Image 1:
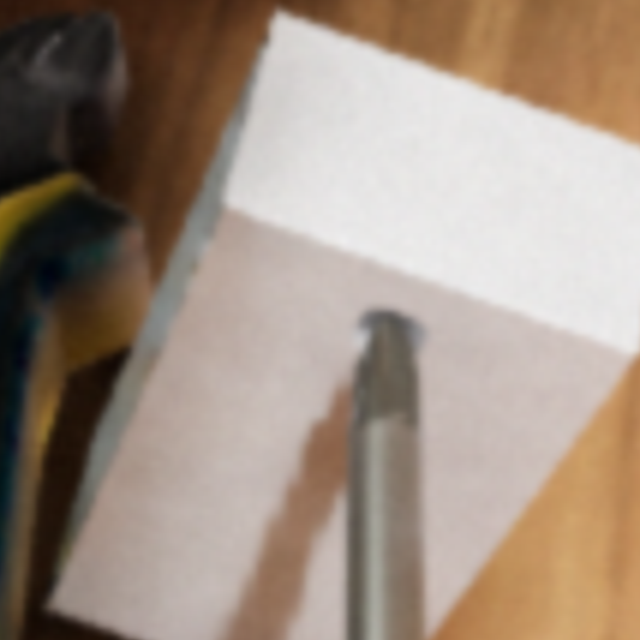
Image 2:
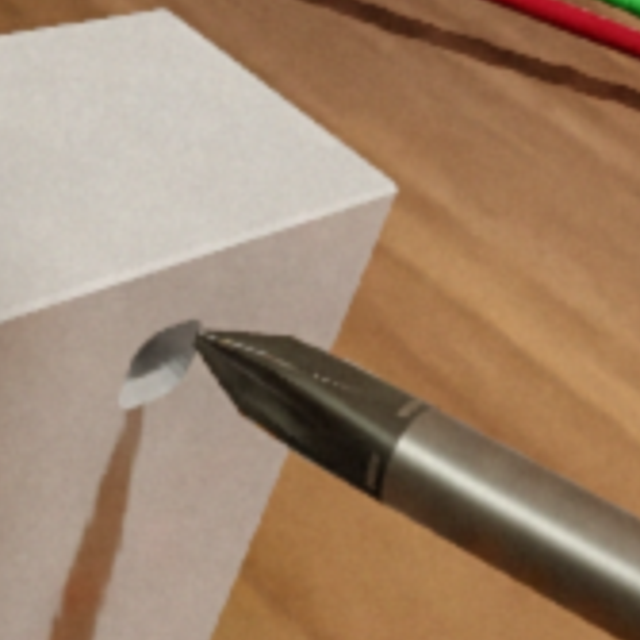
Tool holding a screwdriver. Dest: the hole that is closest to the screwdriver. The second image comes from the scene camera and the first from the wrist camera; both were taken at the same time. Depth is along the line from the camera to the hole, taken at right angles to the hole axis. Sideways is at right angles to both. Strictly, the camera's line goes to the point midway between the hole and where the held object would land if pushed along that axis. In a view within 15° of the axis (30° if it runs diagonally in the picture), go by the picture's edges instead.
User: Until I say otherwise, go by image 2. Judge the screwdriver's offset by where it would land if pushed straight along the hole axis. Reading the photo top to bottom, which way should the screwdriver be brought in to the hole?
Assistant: Toward the bottom
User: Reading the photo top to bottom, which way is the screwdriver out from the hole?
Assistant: Toward the top
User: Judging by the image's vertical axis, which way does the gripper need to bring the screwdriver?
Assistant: Down
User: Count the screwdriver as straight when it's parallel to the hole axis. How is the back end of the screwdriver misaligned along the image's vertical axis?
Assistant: Tilted up
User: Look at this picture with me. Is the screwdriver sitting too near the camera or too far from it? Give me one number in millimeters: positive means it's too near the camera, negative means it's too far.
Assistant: +5 mm
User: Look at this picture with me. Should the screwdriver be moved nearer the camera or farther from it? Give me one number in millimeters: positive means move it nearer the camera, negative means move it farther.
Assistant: -5 mm
